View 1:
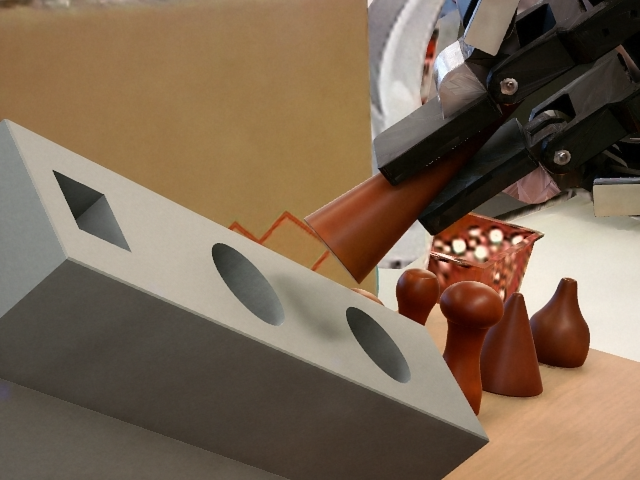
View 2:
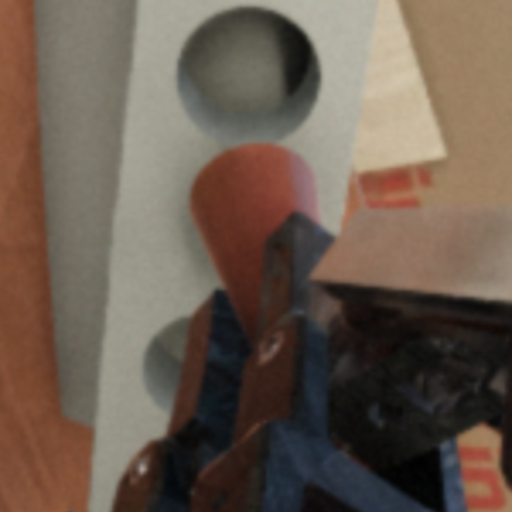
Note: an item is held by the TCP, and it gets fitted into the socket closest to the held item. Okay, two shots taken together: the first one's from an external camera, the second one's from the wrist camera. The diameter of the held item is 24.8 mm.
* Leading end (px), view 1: (331, 251)
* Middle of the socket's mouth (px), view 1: (248, 284)
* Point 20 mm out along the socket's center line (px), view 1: (299, 240)
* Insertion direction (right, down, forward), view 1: [-0.73, 0.62, 0.29]
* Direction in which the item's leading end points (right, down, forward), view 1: [-0.77, 0.64, -0.02]
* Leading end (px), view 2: (253, 197)
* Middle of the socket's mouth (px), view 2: (248, 78)
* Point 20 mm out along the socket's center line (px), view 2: (250, 101)
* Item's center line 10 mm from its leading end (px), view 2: (262, 229)
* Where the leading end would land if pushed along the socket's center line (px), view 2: (251, 166)
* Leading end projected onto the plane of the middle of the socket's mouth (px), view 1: (281, 293)
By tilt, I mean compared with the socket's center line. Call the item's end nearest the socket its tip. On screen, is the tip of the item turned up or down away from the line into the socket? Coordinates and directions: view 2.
up
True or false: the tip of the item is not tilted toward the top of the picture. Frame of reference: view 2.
False
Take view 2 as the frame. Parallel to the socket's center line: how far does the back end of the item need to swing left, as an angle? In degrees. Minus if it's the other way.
8
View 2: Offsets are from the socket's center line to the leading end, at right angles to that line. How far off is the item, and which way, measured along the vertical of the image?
19 mm toward the bottom
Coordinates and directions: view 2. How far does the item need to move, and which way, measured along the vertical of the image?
19 mm toward the top
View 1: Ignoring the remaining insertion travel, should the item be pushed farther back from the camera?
No.
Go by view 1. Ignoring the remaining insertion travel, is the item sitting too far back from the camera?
Yes.
